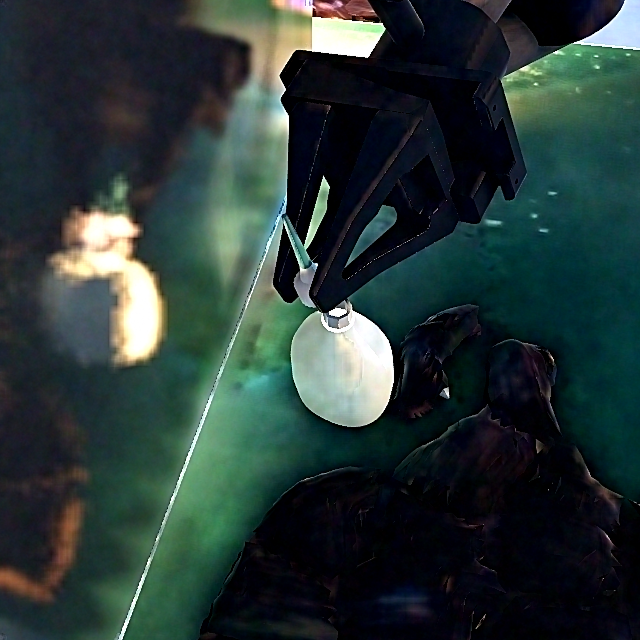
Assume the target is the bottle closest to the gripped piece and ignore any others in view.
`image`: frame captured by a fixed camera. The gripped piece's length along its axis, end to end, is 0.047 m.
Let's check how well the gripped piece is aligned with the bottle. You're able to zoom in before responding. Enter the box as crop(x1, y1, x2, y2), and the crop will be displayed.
crop(270, 210, 390, 330)
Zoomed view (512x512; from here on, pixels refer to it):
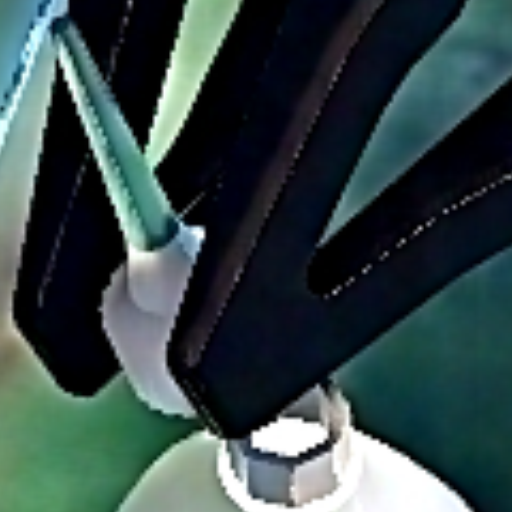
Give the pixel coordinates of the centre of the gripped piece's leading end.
x=208, y=353
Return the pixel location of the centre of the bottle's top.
x=286, y=415
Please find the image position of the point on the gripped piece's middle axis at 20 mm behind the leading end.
x=148, y=220
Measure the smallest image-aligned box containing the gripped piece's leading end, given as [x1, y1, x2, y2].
[128, 289, 288, 419]
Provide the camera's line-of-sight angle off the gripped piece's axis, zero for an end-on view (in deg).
43
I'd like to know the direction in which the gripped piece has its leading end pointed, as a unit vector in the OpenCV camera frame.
[0.28, 0.61, 0.74]
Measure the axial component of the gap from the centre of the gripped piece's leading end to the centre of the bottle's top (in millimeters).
4.4
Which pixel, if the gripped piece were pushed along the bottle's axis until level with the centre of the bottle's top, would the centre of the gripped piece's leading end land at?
x=211, y=379
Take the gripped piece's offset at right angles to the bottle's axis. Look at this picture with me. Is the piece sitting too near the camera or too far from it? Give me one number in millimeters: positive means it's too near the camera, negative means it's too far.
-5.1 mm
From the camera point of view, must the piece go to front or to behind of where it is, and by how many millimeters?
To front, 5.1 mm
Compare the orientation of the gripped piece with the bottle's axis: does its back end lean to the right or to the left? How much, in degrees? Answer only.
12° left
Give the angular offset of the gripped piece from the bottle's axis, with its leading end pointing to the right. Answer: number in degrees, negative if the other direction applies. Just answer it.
12
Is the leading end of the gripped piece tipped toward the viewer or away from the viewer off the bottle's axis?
Toward
